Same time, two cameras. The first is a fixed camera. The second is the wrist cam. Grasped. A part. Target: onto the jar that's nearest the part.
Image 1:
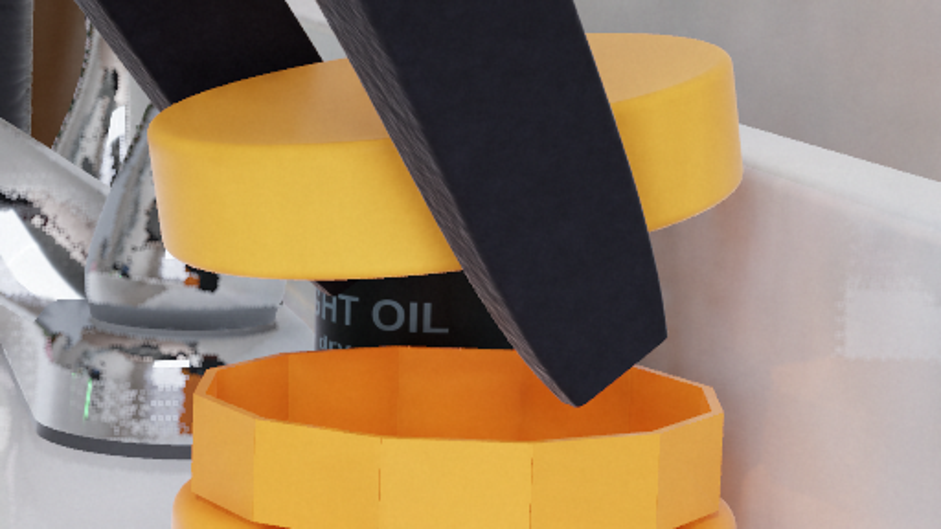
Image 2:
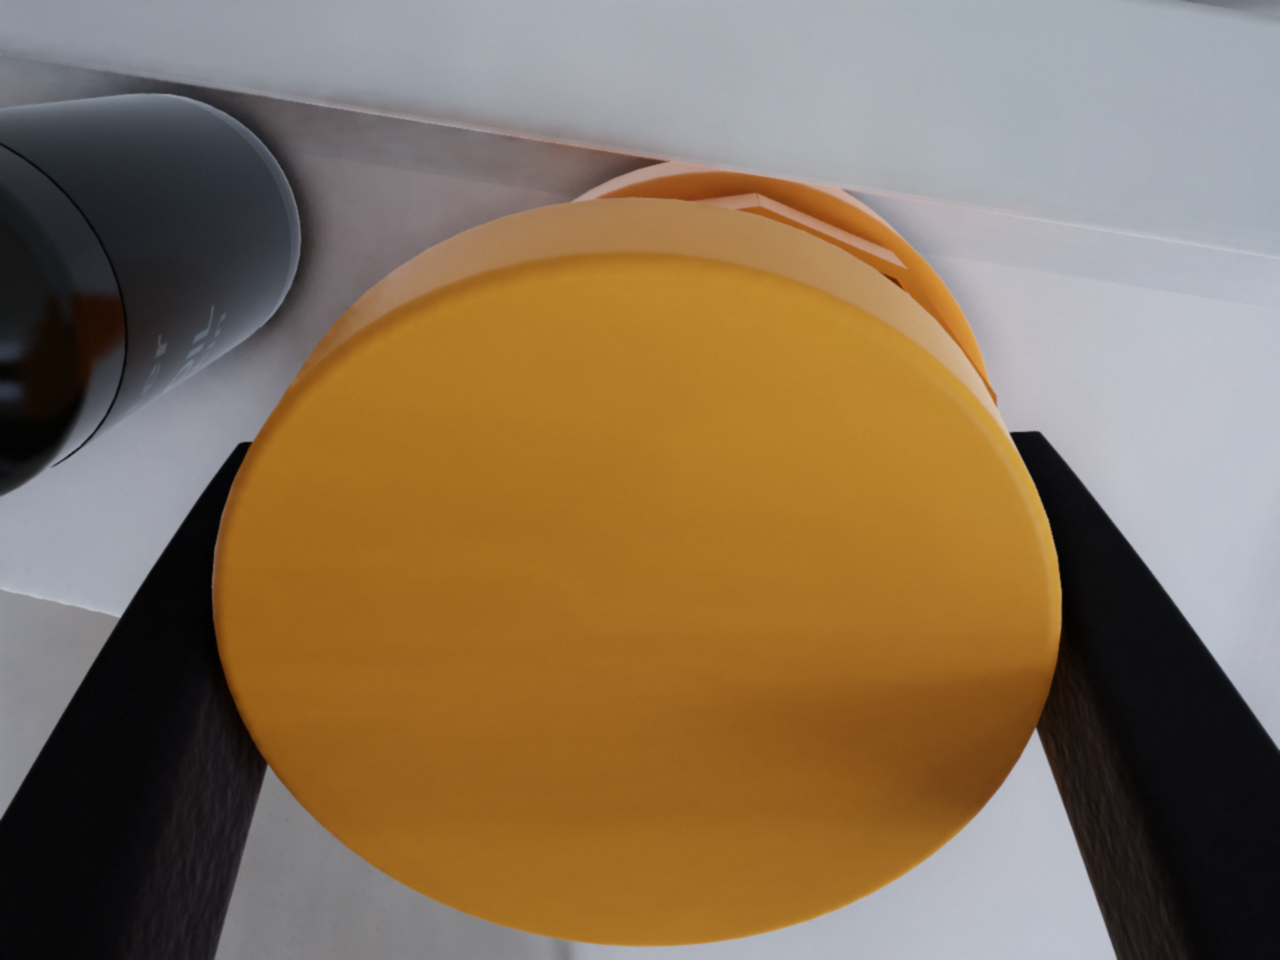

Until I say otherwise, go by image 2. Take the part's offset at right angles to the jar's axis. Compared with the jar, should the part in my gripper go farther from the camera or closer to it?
It should go farther from the camera.

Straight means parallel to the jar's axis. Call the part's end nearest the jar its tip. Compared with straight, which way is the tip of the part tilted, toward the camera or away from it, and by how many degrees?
Toward the camera, 10°

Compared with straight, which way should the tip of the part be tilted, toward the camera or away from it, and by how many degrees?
Away from the camera, 10°

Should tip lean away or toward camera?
away

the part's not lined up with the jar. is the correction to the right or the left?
to the right

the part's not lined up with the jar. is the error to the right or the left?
to the left

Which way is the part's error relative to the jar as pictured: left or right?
Left
